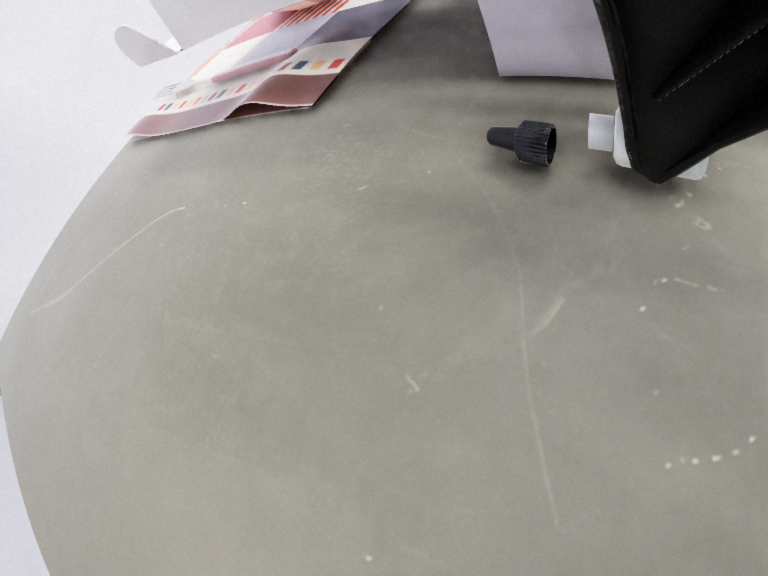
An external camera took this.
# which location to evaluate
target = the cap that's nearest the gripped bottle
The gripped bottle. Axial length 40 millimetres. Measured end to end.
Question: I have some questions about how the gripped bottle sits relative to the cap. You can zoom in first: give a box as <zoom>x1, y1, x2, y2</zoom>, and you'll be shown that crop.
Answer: <zoom>540, 50, 660, 170</zoom>
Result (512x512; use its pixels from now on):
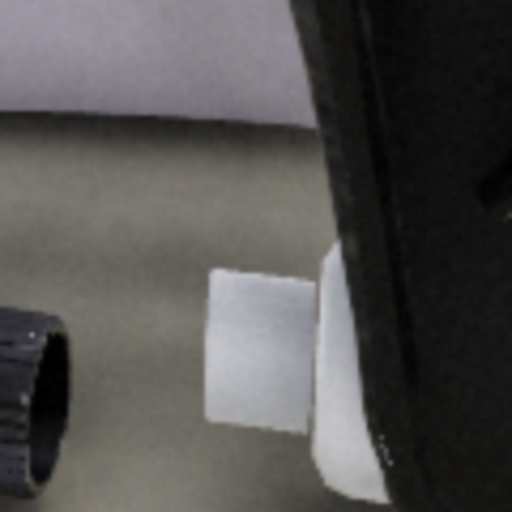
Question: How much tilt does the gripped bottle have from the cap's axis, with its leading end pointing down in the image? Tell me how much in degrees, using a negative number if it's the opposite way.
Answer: 5
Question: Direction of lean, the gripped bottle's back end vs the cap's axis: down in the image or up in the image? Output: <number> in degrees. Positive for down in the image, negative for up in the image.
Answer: -5
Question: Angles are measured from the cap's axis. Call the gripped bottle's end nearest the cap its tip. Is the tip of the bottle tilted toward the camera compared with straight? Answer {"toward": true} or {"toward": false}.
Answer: {"toward": true}
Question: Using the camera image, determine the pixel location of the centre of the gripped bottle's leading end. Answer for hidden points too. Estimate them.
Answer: x=209, y=344
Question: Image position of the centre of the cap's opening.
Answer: x=49, y=408
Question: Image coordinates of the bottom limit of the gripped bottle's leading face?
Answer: x=205, y=419
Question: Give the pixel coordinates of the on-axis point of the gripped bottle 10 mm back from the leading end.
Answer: x=333, y=361
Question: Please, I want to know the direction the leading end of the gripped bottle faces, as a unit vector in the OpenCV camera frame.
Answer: [-0.85, -0.19, 0.49]
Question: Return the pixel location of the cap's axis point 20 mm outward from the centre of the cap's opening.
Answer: x=288, y=459
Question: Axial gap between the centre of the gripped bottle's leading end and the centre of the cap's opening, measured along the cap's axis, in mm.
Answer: 12.5 mm
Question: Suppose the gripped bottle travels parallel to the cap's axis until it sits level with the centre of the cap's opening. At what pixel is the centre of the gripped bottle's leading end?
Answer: x=57, y=316
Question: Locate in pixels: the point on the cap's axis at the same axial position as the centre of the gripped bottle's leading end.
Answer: x=198, y=439
